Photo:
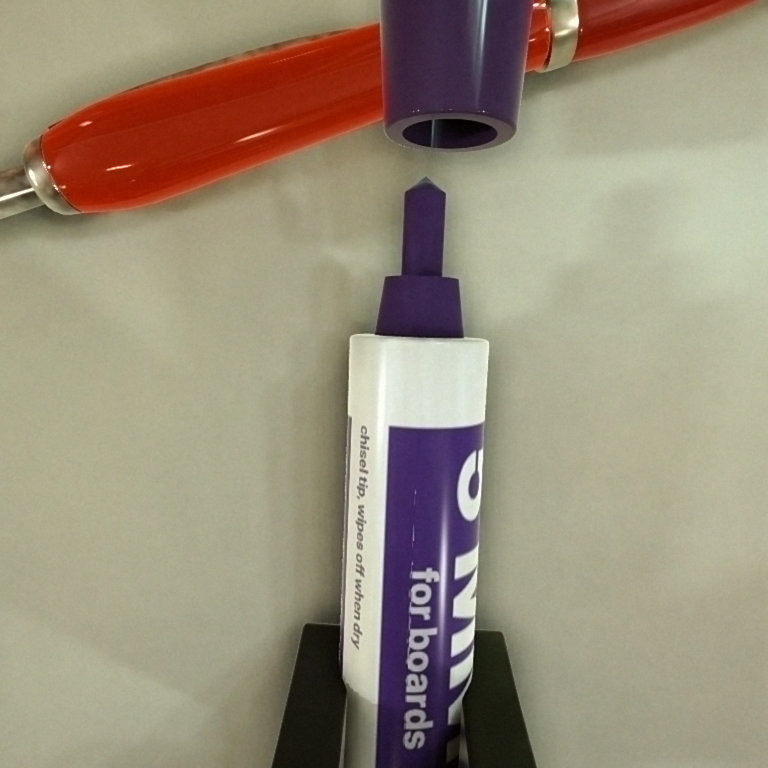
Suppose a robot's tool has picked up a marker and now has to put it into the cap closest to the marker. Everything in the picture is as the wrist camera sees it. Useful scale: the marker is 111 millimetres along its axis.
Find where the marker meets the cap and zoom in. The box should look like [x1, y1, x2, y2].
[220, 40, 580, 400]
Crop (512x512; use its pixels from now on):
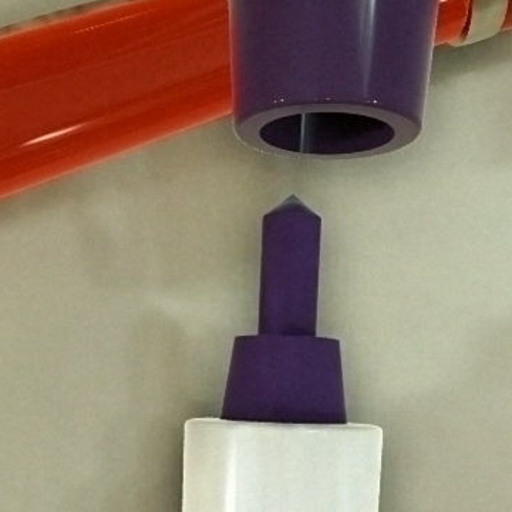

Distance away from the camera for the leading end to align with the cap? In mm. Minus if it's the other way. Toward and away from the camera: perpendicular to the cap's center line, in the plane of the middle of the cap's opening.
0.4

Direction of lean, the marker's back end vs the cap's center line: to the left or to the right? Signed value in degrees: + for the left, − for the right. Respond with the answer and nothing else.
0

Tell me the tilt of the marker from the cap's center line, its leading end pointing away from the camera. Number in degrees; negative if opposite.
0
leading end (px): [292, 194]
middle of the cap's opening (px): [326, 135]
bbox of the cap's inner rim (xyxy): [259, 111, 395, 154]
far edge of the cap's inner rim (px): [324, 154]
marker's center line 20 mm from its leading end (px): [282, 433]
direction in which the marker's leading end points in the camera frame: [0.04, -0.99, -0.11]
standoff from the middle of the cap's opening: 4.9 mm
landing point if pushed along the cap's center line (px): [295, 133]
